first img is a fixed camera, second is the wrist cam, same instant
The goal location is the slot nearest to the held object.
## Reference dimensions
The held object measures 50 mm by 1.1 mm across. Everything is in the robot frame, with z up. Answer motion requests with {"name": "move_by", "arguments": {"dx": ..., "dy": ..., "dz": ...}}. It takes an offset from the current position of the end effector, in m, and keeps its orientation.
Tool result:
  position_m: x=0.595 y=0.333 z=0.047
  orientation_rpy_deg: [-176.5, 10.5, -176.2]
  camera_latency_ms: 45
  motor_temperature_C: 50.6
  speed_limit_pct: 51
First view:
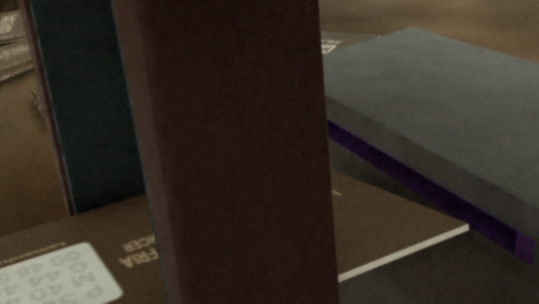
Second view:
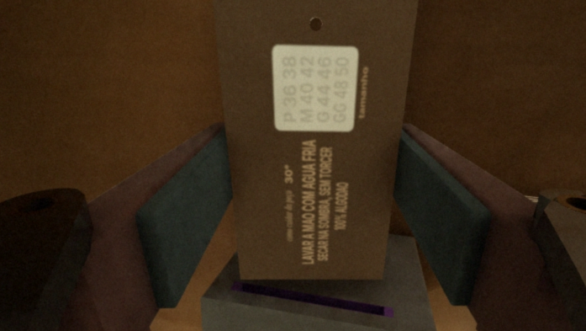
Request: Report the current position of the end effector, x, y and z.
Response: x=0.595 y=0.333 z=0.047
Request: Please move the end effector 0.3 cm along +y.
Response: {"name": "move_by", "arguments": {"dx": 0.000, "dy": 0.003, "dz": 0.000}}
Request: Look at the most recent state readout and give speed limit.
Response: 51%
